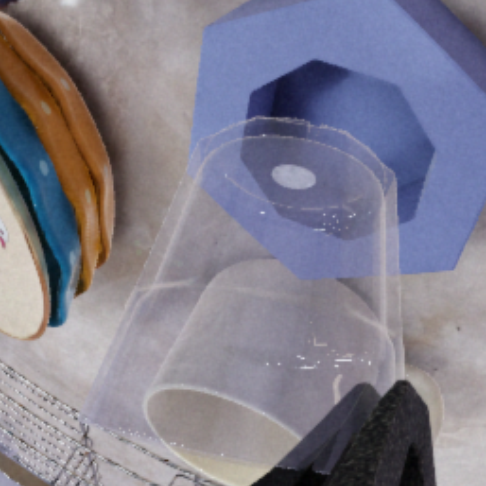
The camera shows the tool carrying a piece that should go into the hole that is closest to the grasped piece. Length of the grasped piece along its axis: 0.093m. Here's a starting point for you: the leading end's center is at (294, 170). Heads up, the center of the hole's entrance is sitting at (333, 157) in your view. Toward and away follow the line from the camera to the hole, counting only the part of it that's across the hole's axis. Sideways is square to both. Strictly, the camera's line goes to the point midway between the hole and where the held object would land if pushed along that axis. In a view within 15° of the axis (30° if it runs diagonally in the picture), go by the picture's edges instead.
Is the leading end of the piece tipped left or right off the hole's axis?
Left
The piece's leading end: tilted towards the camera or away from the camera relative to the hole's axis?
Towards
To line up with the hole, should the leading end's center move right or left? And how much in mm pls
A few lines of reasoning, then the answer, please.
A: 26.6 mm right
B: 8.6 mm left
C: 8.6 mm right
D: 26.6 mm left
Leading end at (294, 170), hole at (333, 157)
Gap along the axis ≈ 13.8 mm
Pushed straight in, it lands at (308, 150)
Its miss has a component of 25.1 px left
Scale that way ≈ 2.92 px/mm
Offset = 25.1 / 2.92 = 8.6 mm
Answer: C
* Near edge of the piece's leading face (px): (334, 125)
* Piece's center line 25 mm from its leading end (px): (282, 239)
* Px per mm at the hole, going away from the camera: 2.4
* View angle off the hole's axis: 34°
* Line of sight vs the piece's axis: 59°
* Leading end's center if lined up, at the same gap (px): (321, 178)
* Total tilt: 27°
